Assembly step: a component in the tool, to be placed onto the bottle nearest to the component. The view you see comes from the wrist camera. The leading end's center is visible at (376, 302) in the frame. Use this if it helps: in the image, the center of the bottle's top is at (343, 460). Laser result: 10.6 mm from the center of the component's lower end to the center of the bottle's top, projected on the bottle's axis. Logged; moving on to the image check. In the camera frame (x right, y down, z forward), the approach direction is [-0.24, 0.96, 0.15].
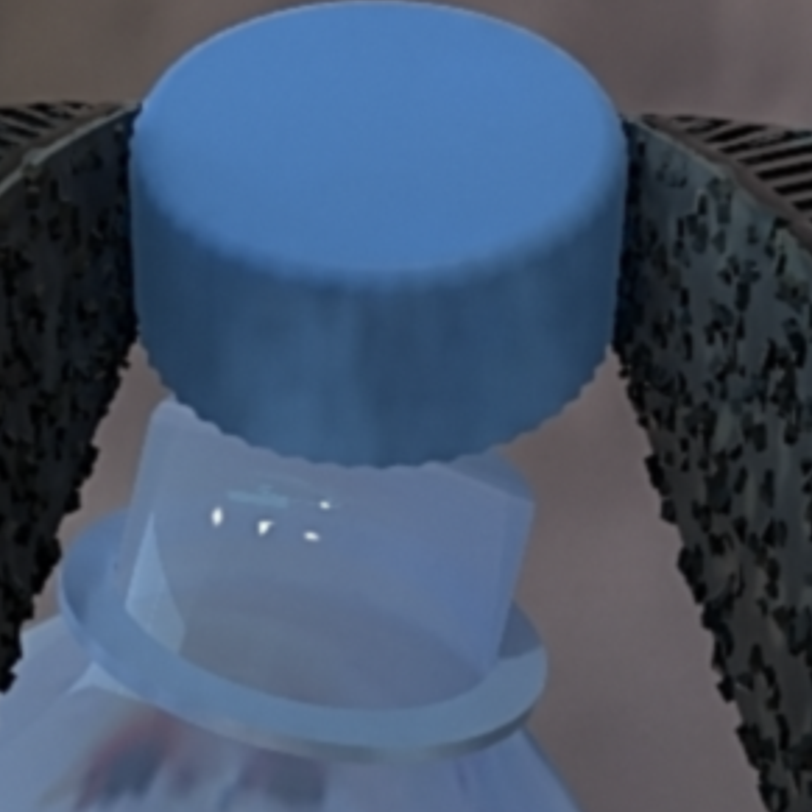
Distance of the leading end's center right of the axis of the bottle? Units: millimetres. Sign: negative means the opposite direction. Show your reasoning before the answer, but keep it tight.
Leading end at (376, 302), bottle at (343, 460)
Gap along the axis ≈ 10.6 mm
Pushed straight on, it lands at (339, 456)
Its miss has a component of 5.2 px left
Scale that way ≈ 15.6 px/mm
Offset = 5.2 / 15.6 = 0.3 mm
So: -0.3
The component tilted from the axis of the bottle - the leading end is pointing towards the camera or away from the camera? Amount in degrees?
Away, 21°
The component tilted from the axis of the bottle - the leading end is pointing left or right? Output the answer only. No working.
Right
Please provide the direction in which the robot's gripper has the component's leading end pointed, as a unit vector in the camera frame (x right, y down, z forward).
[-0.04, 0.87, 0.48]
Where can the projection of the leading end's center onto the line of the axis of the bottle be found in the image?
(381, 305)
